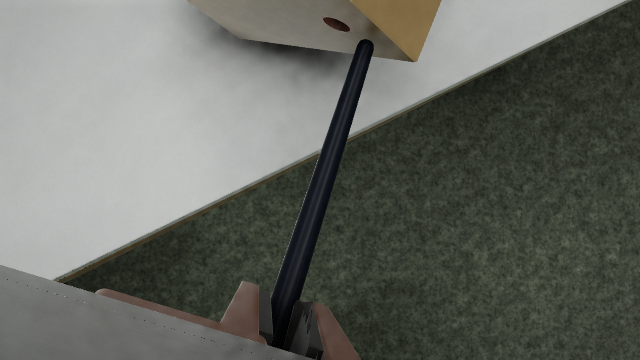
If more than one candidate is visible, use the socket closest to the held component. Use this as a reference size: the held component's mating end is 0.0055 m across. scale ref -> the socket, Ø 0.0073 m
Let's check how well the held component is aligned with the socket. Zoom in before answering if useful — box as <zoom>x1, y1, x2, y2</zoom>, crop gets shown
<zoom>290, 0, 430, 140</zoom>
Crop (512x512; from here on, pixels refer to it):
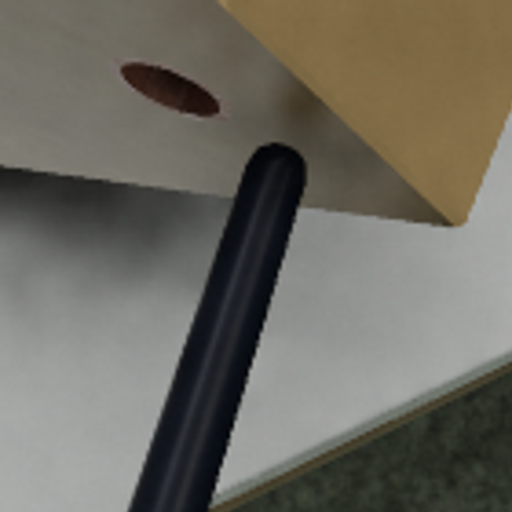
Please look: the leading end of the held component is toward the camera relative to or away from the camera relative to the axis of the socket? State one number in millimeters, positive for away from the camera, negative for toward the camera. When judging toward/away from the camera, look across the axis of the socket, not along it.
-0.8
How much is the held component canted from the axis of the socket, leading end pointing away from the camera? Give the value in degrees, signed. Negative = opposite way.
-1
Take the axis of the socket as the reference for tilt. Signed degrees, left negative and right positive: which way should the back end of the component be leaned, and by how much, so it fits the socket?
-5°
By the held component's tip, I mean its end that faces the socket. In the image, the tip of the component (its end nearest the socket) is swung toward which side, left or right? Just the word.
left
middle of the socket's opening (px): (170, 89)
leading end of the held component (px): (284, 146)
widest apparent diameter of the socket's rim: 107 px
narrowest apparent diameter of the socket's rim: 34 px
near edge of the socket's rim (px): (175, 73)
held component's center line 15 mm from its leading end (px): (218, 352)
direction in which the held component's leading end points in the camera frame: [0.30, -0.95, 0.09]
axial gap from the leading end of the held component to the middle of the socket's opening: 0.8 mm
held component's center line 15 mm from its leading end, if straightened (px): (203, 345)
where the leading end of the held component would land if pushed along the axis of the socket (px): (289, 135)
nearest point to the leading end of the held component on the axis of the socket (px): (165, 100)
